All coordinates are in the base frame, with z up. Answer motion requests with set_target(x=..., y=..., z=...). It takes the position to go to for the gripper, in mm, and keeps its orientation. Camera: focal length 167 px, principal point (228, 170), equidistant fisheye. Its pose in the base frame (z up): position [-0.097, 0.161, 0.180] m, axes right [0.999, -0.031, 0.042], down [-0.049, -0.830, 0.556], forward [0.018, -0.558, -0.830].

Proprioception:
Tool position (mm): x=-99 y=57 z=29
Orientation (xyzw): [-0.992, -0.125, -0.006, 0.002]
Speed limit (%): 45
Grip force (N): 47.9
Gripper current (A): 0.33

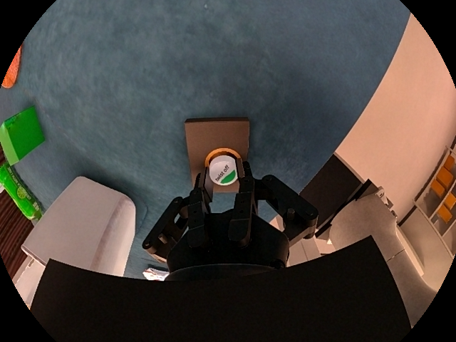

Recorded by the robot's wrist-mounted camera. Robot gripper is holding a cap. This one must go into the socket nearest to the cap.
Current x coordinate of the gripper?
-99
